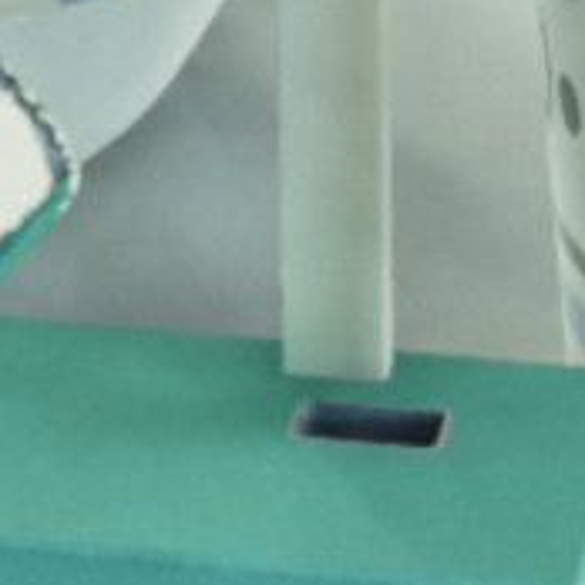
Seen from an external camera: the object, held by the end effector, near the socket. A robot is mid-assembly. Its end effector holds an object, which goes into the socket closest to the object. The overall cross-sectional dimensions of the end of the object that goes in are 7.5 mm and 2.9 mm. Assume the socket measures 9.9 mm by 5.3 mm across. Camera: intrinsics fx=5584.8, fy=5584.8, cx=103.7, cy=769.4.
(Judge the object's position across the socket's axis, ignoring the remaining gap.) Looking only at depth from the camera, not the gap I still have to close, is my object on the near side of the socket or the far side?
It's on the far side.
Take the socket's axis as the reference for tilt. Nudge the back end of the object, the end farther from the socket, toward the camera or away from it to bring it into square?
Away from it
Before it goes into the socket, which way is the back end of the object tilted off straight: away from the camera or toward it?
The back end is tilted 6° toward the camera.
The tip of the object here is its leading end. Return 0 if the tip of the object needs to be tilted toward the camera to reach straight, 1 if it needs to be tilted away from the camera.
0
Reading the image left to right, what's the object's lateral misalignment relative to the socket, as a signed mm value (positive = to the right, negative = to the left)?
-2.4 mm
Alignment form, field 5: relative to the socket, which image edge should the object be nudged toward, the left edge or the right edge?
Right edge
